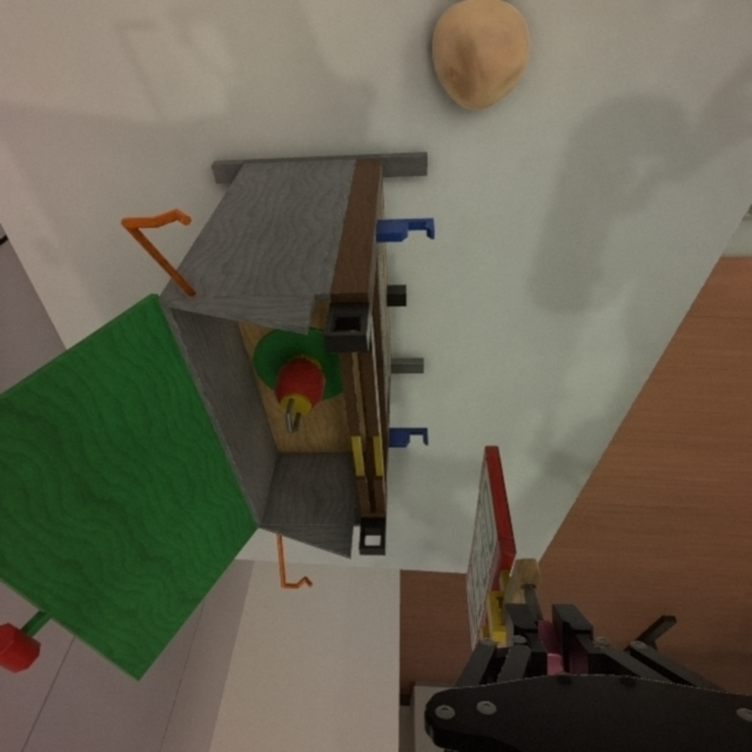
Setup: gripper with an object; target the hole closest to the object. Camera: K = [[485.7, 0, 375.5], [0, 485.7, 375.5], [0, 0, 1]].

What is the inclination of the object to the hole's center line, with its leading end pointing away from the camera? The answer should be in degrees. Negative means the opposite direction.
13
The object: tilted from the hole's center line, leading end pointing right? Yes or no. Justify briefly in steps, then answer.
Leading end at [527, 585]
30 mm back along its center line: [546, 659]
If it were straight, that would be at [542, 668]
The difference has a component of 5.4 px right
At about 2.9 px/mm, that's 5.4 / 2.9 = 1.9 mm
Its back end leans asin(1.9 / 30) = 4° that way, so its leading end points left
So: no
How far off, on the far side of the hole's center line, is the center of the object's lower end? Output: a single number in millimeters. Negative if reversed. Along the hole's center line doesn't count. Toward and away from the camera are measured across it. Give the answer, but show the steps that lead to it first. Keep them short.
Leading end at [527, 585], hole at [527, 587]
Gap along the axis ≈ 0.8 mm
Pushed straight in, it lands at [527, 583]
Its miss has a component of 3.7 px closer to the camera
Scale that way ≈ 1.05 px/mm
Offset = 3.7 / 1.05 = 3.5 mm
So: -3.5
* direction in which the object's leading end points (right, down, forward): [0.05, -0.50, 0.86]
